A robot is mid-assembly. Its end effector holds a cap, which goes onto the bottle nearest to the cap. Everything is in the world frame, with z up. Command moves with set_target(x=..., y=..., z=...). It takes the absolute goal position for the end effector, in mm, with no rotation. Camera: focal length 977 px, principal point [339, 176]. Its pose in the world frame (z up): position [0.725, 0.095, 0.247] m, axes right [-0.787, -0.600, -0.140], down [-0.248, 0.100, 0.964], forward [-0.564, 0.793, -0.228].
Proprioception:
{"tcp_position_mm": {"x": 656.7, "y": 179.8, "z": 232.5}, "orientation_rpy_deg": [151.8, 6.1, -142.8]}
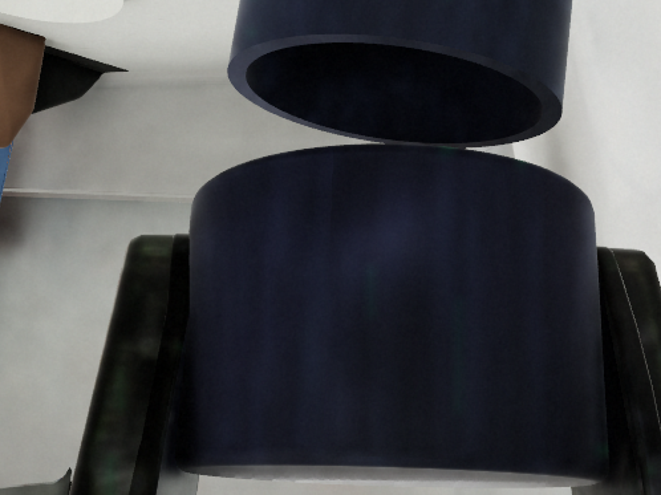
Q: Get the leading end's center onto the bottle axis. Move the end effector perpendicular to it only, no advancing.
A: set_target(x=658.5, y=179.9, z=232.5)

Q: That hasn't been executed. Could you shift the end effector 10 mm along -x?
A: set_target(x=646.7, y=179.8, z=232.5)
